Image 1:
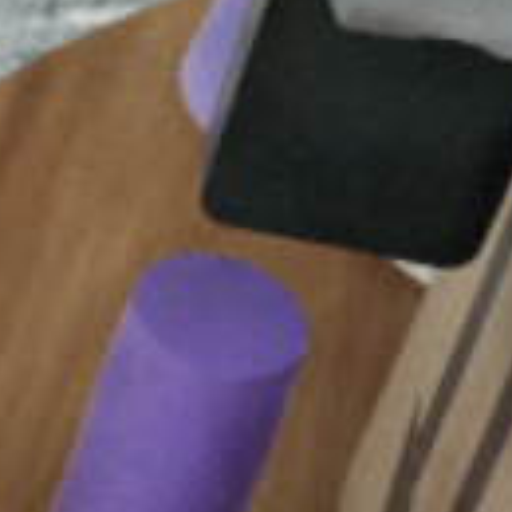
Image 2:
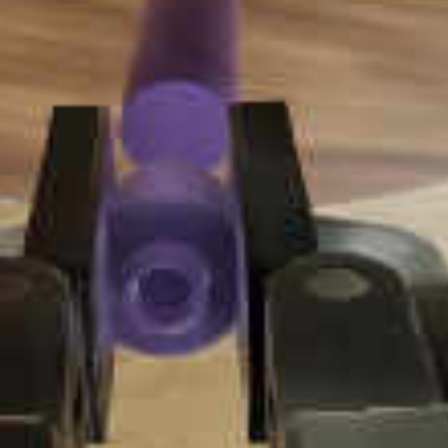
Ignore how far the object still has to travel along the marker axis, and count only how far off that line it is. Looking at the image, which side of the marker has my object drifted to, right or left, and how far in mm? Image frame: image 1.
Left, 2.4 mm
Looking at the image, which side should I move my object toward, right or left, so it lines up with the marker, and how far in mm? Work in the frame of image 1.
Right, 2.4 mm
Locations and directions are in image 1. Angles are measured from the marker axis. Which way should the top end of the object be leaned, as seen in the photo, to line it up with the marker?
Left
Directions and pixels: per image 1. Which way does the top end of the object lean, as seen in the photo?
Right
